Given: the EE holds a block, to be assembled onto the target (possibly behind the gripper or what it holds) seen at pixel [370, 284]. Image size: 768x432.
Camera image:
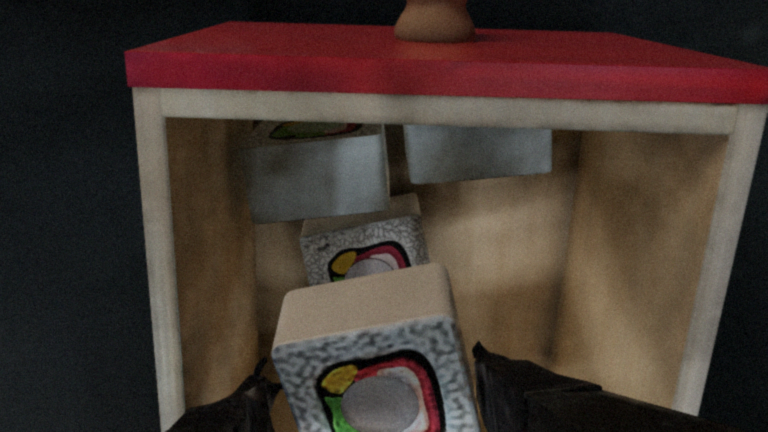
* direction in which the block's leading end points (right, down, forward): [0.00, -0.47, 0.88]
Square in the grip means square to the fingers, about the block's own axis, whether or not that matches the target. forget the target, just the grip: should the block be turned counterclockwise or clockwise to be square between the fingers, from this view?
clockwise
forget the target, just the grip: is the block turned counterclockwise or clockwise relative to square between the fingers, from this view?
counterclockwise
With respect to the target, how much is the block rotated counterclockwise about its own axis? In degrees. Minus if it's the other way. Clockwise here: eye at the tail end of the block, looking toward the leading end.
1
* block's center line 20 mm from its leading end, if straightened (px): [381, 388]
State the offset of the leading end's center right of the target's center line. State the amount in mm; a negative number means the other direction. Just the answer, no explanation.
2.6
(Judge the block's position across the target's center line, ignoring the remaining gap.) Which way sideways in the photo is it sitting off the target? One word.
right
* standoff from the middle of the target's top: 43.1 mm
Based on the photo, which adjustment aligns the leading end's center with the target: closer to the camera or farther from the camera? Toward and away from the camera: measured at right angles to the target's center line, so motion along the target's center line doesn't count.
farther
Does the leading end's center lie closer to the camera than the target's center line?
yes
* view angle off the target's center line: 26 deg
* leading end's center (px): [381, 338]
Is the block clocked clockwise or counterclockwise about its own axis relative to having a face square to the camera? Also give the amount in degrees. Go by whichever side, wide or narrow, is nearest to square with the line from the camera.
counterclockwise, 13 deg
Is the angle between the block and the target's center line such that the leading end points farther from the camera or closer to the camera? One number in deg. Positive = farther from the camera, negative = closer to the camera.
-8
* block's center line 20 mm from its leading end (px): [381, 399]
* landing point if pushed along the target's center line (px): [379, 264]
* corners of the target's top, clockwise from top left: [295, 240], [419, 214], [443, 325], [325, 348]
